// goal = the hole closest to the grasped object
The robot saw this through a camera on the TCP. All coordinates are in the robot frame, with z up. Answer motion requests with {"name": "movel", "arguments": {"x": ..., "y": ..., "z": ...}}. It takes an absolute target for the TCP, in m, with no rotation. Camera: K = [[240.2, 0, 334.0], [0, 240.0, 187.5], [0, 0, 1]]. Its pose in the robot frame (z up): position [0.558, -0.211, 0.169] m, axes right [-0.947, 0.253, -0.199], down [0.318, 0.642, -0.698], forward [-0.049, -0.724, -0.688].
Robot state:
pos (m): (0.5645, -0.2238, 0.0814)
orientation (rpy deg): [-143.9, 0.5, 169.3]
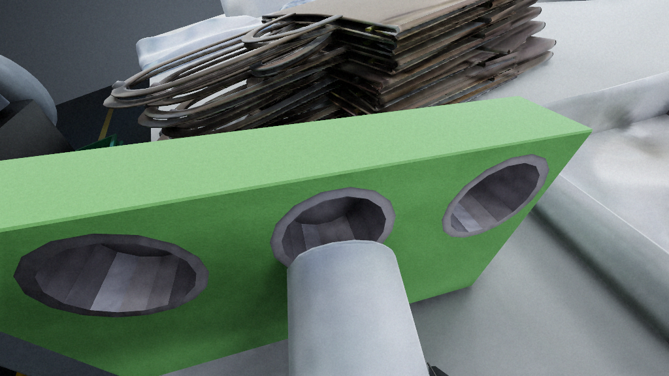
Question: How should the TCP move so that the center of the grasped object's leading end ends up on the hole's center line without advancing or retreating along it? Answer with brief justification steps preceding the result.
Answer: Now at (0.5645, -0.2238, 0.0814)
Move by (-0.0009, 0.0000, 0.0043)
x: 0.5645 - 0.0009 = 0.5636
y: -0.2238 + 0.0000 = -0.2238
z: 0.0814 + 0.0043 = 0.0857
Final answer: {"name": "movel", "arguments": {"x": 0.5636, "y": -0.2238, "z": 0.0857}}
